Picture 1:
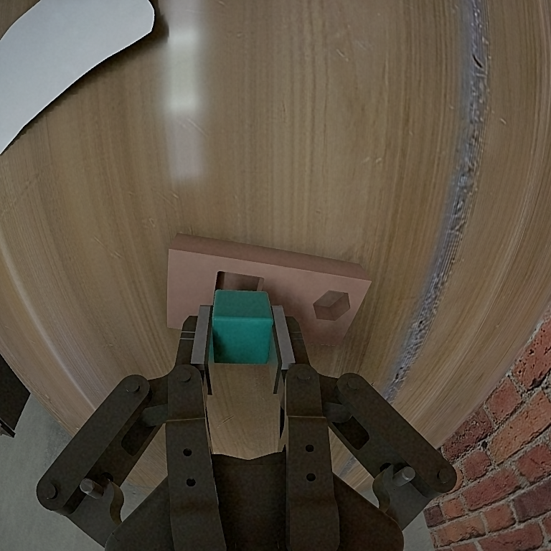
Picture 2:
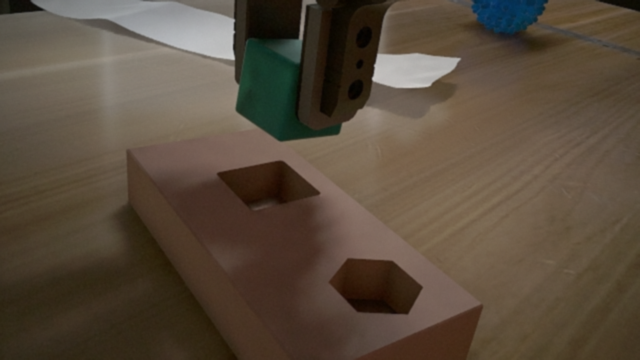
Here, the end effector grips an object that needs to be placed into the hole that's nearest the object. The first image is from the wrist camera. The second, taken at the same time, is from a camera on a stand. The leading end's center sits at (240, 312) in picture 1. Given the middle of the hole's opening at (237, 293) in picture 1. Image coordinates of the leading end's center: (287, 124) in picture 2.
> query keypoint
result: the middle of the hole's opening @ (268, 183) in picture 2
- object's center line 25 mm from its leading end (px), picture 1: (241, 342)

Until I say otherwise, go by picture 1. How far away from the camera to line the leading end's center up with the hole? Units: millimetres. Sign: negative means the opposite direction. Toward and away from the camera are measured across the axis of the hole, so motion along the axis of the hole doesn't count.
5

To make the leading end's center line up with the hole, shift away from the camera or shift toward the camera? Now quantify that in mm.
away, 5 mm
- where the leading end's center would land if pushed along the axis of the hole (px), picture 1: (240, 287)
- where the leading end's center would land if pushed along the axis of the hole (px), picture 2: (281, 182)
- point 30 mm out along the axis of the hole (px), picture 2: (275, 104)
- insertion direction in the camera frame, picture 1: [-0.10, -0.53, 0.84]
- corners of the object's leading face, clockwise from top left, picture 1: (215, 288), (267, 290), (262, 333), (215, 331)

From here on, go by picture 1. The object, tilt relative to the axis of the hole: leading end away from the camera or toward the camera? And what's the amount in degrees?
away, 6.6°

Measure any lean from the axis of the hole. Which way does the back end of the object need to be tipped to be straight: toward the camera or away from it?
The back end needs to be tipped away from the camera.
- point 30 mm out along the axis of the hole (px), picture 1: (237, 328)
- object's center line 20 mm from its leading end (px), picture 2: (298, 67)
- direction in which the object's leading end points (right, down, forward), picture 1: [-0.13, -0.43, 0.89]

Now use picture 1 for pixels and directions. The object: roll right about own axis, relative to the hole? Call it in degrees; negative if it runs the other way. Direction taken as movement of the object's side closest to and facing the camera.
-6.2

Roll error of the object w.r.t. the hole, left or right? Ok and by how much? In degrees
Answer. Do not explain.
left, 6.2°
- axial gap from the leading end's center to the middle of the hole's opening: 23 mm
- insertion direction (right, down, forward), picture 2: [-0.12, 0.87, 0.48]

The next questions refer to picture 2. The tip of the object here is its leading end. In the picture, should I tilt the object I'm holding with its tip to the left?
No
